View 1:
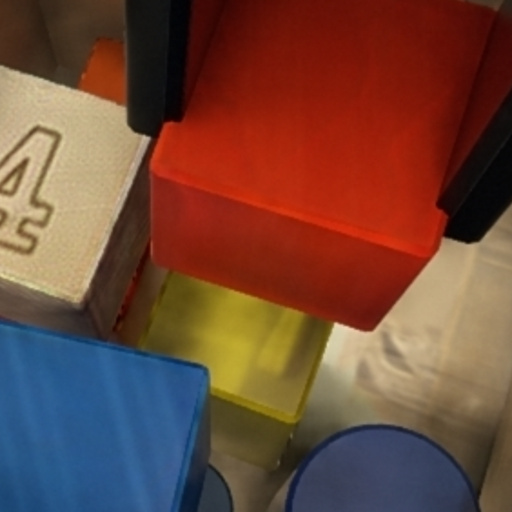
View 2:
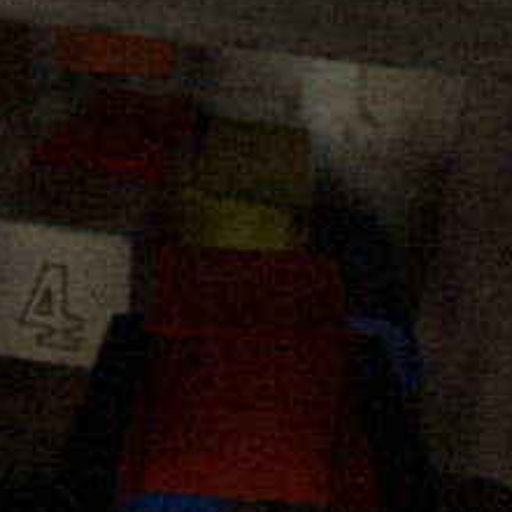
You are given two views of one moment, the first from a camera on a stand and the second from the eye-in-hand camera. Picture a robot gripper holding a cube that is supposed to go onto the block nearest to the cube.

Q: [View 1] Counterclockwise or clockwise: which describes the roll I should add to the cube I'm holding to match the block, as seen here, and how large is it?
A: Clockwise, 3°.
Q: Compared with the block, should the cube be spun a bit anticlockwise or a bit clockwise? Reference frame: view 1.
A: clockwise
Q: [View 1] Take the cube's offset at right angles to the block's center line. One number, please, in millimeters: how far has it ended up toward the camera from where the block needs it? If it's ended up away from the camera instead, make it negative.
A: -5 mm
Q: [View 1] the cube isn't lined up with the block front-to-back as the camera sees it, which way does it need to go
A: forward, toward the camera
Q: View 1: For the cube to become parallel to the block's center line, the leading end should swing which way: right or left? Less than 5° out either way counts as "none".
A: none
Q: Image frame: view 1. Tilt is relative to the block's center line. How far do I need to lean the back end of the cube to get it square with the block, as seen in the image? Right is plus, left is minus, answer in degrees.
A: -3°
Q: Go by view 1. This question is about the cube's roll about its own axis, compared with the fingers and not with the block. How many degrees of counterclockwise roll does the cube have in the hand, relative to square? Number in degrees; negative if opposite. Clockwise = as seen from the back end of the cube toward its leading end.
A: 1
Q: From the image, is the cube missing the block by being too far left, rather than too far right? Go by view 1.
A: No
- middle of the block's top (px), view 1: (243, 312)
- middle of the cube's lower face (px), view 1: (292, 197)
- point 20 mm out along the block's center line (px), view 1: (248, 270)
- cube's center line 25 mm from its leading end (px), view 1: (326, 97)
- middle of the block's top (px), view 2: (239, 257)
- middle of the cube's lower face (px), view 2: (244, 321)
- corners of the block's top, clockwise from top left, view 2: (181, 188), (313, 208), (293, 321), (170, 303)
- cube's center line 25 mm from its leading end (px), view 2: (240, 413)
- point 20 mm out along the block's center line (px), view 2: (230, 304)
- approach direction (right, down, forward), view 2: [0.06, -0.40, 0.92]
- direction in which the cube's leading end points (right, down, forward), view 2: [0.01, -0.39, 0.92]
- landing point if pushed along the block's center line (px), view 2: (257, 235)
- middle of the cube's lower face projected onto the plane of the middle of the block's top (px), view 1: (275, 286)
